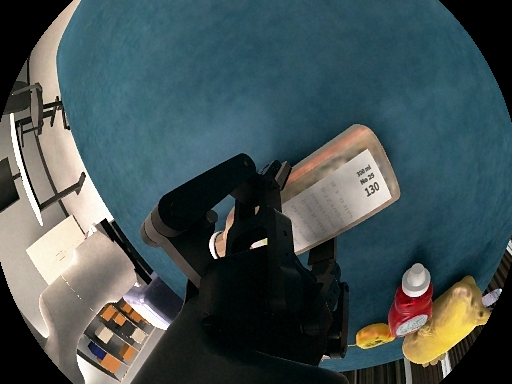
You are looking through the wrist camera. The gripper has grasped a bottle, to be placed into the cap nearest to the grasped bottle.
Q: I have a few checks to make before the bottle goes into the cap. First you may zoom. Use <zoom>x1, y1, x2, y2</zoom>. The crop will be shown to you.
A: <zoom>160, 140, 340, 320</zoom>
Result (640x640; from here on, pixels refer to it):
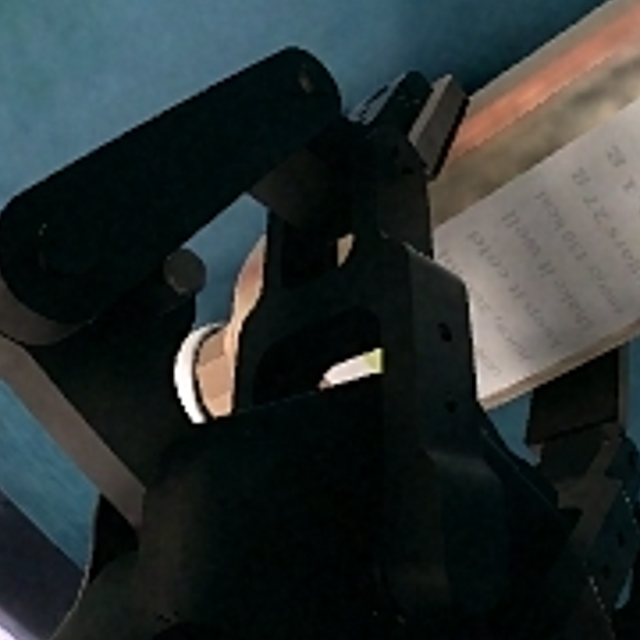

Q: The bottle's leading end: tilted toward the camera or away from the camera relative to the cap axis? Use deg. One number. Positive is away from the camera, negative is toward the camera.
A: 4

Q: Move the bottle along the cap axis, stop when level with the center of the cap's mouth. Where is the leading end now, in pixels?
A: [226, 392]

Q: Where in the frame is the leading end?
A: [244, 387]

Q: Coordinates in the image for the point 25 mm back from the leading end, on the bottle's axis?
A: [309, 354]

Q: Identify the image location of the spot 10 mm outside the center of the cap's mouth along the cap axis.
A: [264, 382]

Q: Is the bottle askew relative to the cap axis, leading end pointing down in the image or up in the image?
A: Down

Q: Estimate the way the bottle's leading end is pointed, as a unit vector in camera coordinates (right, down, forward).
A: [-0.75, 0.51, 0.41]

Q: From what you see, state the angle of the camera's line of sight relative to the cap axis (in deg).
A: 52

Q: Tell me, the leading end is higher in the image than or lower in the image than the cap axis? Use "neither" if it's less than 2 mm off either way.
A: neither
